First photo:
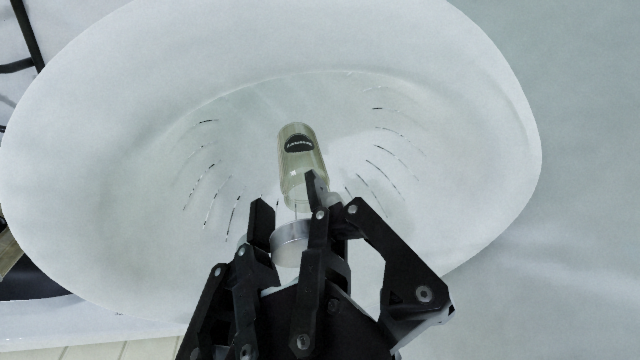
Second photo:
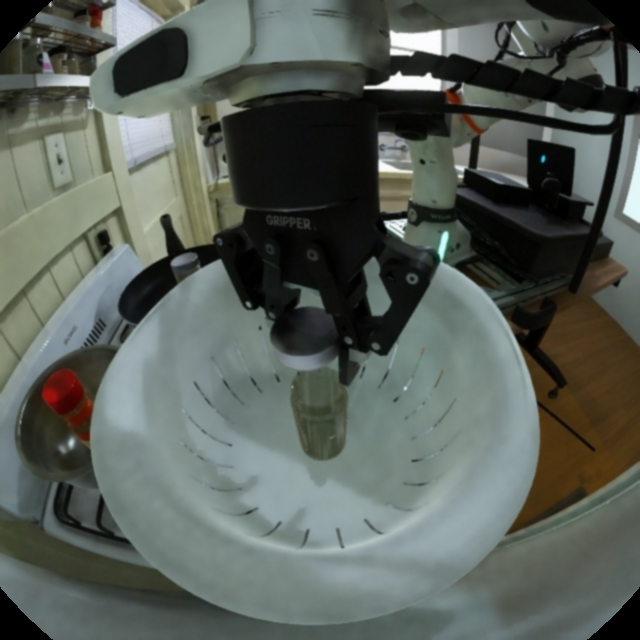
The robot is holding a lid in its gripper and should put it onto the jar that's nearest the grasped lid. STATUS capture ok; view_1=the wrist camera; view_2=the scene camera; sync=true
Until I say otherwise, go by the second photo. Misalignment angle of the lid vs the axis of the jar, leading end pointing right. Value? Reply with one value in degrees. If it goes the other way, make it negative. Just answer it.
3
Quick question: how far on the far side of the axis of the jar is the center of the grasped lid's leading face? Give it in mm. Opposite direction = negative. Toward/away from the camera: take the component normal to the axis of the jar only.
8
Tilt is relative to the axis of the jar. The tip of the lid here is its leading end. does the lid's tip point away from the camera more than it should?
yes
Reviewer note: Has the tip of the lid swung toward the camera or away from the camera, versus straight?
The tip has swung 3° away from the camera.
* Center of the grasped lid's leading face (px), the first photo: (302, 235)
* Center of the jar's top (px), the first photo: (307, 198)
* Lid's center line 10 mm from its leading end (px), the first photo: (304, 249)
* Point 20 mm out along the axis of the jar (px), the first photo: (311, 217)
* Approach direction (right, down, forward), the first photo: [-0.18, -0.68, 0.71]
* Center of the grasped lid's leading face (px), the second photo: (307, 344)
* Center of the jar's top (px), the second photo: (317, 385)
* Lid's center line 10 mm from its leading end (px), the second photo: (305, 333)
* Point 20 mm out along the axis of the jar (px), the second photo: (316, 367)
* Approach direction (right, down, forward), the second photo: [0.05, 0.77, 0.63]
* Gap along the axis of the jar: 34 mm
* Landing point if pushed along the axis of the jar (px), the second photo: (311, 377)
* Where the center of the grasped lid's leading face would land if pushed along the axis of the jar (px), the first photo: (296, 199)
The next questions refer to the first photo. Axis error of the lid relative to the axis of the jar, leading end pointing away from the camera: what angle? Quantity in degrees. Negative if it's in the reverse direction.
-4
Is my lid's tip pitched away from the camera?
No.
